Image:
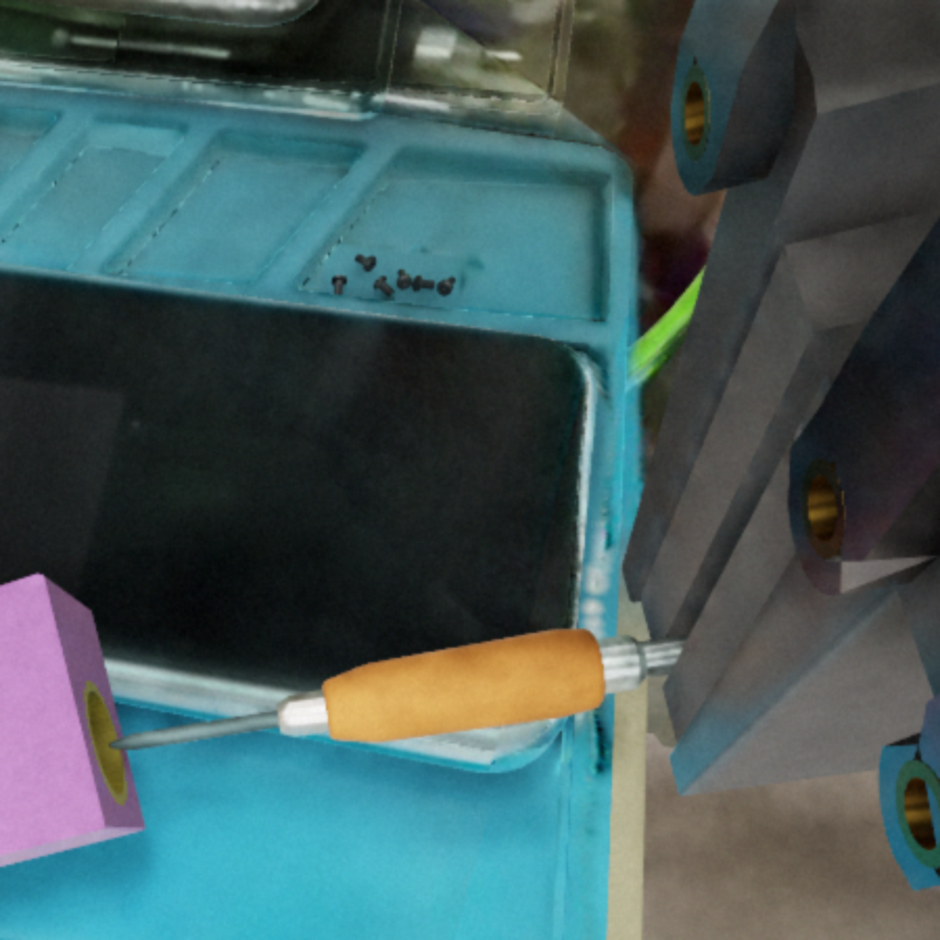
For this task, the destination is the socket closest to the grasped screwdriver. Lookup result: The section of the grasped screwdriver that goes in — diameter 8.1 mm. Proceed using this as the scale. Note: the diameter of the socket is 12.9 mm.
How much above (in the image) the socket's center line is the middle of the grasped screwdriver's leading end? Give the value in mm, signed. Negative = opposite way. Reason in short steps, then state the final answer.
Leading end at (109, 745), socket at (106, 742)
Gap along the axis ≈ 0.3 mm
Pushed straight in, it lands at (107, 746)
Its miss has a component of 3.5 px toward the bottom of the picture
Scale that way ≈ 8.43 px/mm
Offset = 3.5 / 8.43 = 0.4 mm
Answer: -0.4

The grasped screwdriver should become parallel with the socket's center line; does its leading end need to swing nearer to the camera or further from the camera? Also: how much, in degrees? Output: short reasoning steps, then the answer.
If it were straight, the grasped screwdriver would be seen about 79° from end-on
It's seen about 81° from end-on
Its tail end leans 81 - 79 = 2° further from the camera, so its leading end points nearer to the camera
Answer: 2° further

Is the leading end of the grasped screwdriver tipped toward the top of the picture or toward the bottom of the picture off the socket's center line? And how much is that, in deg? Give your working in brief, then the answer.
Leading end at (109, 745)
50 mm back along its center line: (560, 673)
If it were straight, that would be at (554, 622)
The difference has a component of 50.9 px toward the bottom of the picture
At about 9.29 px/mm, that's 50.9 / 9.29 = 5.5 mm
Its tail end leans asin(5.5 / 50) = 6° that way, so its leading end points toward the top of the picture
Answer: 6° up
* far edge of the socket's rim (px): (116, 740)
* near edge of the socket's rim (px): (95, 745)
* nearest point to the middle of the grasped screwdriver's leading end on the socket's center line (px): (108, 742)
